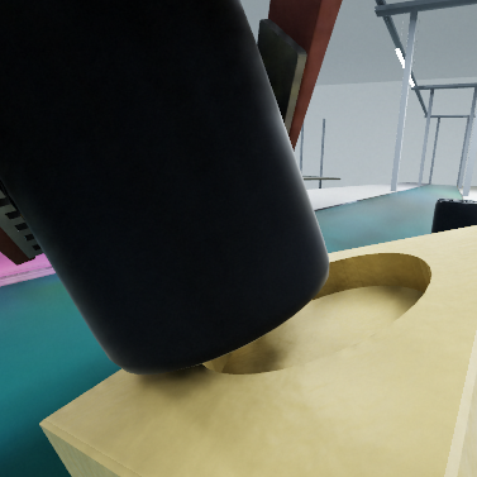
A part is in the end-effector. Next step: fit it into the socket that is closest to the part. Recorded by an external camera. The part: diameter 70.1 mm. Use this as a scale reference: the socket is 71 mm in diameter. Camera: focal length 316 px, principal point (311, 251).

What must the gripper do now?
Tilt the part's rear end 4° farther from the camera, pivoting on its leading end. Shift the part 23.8 mm right and 10.8 mm closer to the camera. Then guide it straight in.
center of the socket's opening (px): (311, 298)
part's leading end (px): (231, 305)
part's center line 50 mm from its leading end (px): (162, 152)
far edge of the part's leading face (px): (230, 278)
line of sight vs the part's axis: 72°
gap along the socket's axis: 4.7 mm
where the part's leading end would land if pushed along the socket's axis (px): (237, 318)
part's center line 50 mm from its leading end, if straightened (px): (165, 153)
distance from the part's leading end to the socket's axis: 26.1 mm
